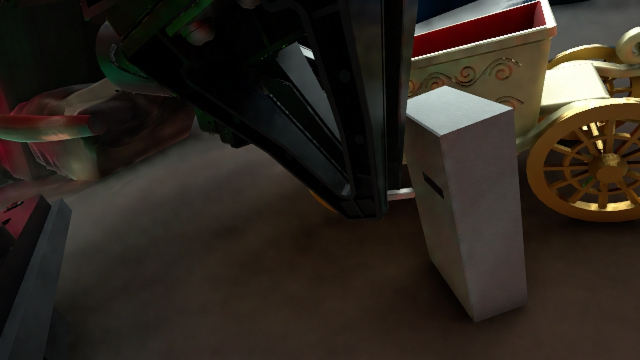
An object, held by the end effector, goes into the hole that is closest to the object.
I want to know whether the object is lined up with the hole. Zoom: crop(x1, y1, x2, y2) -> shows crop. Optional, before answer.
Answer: crop(360, 130, 460, 230)
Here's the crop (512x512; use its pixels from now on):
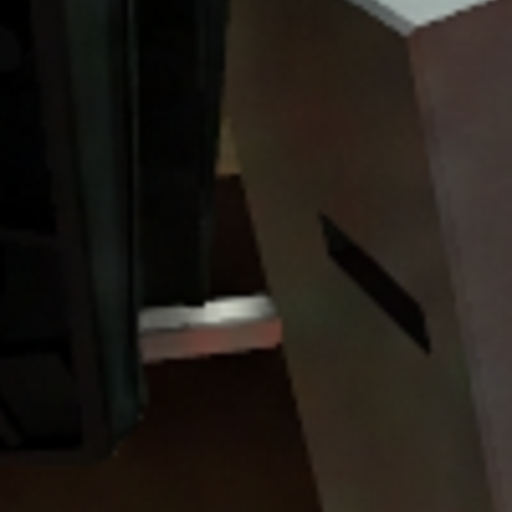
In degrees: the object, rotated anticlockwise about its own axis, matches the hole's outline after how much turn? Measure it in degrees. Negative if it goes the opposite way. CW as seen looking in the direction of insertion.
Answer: 11.1
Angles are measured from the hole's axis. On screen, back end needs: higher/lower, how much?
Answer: Lower, 13.3°
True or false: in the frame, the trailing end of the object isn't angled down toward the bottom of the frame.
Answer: True
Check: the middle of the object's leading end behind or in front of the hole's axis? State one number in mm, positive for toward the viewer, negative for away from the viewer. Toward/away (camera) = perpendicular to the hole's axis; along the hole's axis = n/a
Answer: 0.0
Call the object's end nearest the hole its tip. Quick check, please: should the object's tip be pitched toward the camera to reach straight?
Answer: Yes
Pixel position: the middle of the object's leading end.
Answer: [276, 319]
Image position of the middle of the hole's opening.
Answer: [372, 279]
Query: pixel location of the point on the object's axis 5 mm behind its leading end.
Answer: [201, 328]
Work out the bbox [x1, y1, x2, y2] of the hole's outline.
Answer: [320, 211, 430, 357]
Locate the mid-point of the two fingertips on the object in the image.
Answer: [81, 345]
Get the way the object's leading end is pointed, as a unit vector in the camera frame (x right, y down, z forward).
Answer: [0.99, -0.11, 0.03]
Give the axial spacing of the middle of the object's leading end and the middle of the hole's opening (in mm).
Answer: 6.8
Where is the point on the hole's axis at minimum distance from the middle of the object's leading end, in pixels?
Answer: [274, 315]
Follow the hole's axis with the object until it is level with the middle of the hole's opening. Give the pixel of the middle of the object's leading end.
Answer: [374, 283]
